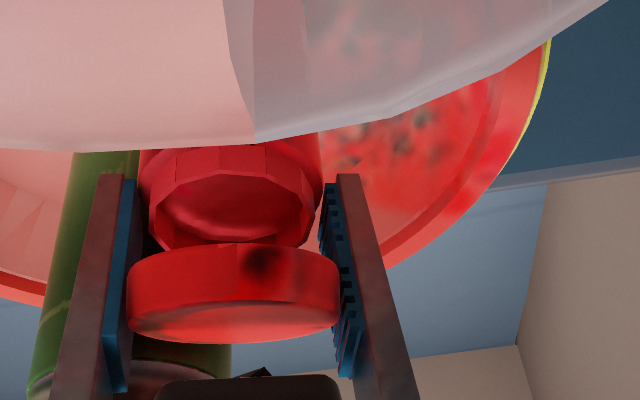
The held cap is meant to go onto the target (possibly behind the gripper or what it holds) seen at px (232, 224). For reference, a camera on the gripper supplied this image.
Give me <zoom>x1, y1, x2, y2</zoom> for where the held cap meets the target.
<zoom>70, 50, 420, 400</zoom>
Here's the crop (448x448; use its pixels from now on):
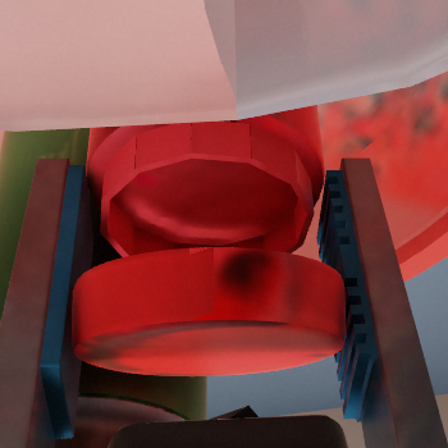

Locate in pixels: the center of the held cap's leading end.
x=211, y=286

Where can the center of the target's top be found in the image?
x=207, y=223

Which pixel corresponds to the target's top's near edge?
x=207, y=153

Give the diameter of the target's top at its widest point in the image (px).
212 px

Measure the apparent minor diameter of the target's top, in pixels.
126 px

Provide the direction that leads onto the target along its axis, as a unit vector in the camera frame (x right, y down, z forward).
[-0.08, -0.78, 0.62]

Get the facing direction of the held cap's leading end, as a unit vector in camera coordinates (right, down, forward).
[-0.05, -0.93, 0.37]

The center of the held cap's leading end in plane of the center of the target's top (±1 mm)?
No

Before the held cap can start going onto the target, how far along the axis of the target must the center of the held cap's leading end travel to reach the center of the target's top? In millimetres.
17 mm

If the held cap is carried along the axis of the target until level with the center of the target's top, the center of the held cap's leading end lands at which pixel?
x=211, y=211

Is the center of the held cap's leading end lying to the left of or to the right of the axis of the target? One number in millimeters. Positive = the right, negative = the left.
1

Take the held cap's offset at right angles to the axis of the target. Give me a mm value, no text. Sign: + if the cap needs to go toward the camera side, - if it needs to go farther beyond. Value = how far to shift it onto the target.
-4

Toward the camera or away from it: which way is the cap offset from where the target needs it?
Toward

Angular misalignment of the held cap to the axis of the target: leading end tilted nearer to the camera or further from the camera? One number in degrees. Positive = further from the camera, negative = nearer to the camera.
-16

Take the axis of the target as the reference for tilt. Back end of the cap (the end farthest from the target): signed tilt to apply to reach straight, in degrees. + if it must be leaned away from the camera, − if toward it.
-16°
